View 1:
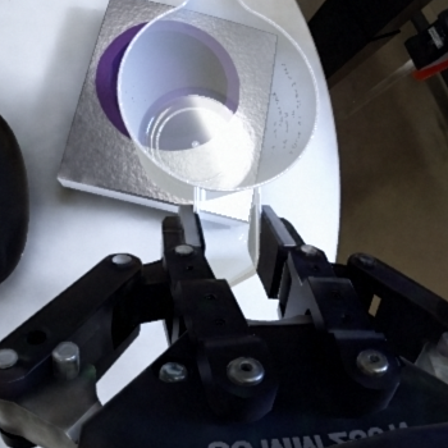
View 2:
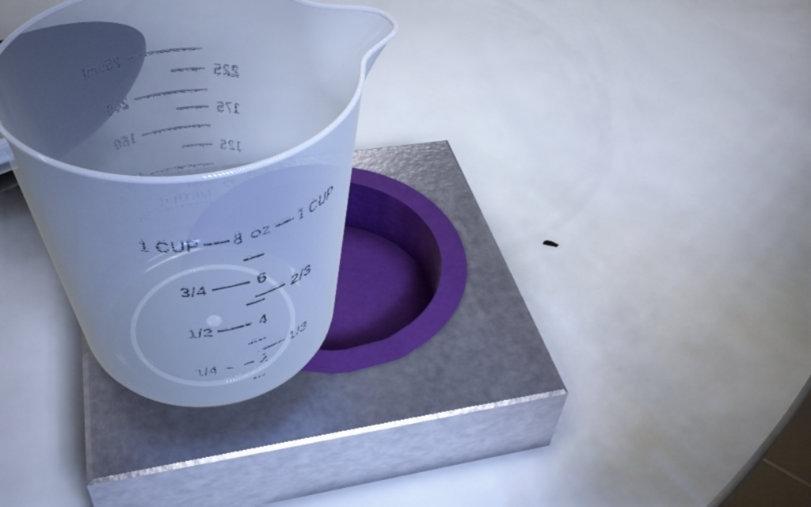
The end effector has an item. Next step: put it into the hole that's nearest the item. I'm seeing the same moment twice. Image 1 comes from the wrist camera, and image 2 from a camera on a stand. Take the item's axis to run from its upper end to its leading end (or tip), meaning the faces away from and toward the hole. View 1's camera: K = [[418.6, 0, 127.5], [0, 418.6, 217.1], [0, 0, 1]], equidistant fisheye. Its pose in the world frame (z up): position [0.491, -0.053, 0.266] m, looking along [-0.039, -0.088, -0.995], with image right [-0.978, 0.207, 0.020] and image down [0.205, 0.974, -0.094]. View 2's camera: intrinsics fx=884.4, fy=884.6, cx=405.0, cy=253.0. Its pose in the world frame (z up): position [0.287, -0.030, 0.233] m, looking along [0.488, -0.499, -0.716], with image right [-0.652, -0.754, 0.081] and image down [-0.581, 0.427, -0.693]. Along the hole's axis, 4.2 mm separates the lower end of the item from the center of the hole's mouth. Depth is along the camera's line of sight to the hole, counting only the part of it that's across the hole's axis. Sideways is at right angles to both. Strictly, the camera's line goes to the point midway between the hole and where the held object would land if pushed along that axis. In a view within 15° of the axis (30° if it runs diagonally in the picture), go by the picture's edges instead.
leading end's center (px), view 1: (195, 145)
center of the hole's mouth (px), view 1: (169, 81)
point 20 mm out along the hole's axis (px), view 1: (172, 67)
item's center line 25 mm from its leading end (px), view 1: (201, 132)
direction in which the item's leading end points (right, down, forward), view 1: [0.03, 0.10, 0.99]
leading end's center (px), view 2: (214, 323)
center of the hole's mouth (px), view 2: (325, 257)
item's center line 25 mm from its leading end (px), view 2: (206, 260)
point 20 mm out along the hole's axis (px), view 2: (327, 211)
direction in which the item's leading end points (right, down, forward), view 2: [-0.06, 0.73, 0.69]
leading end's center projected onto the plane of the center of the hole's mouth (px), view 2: (215, 332)
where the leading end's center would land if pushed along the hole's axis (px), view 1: (194, 146)

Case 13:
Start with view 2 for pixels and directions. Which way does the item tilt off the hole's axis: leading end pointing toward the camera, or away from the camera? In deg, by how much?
toward, 3 degrees

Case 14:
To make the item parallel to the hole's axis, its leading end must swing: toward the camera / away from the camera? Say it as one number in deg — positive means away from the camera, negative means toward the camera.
3

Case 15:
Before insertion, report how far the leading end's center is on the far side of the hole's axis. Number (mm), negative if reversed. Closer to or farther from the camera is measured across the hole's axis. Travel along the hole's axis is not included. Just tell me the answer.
-28.3

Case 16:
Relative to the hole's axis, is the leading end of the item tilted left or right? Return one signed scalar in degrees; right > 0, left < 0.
1

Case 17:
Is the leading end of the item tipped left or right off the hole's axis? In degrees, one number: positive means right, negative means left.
1

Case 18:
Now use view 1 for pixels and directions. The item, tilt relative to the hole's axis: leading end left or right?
right

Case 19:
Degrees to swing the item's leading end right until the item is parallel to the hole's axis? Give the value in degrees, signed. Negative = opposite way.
-3
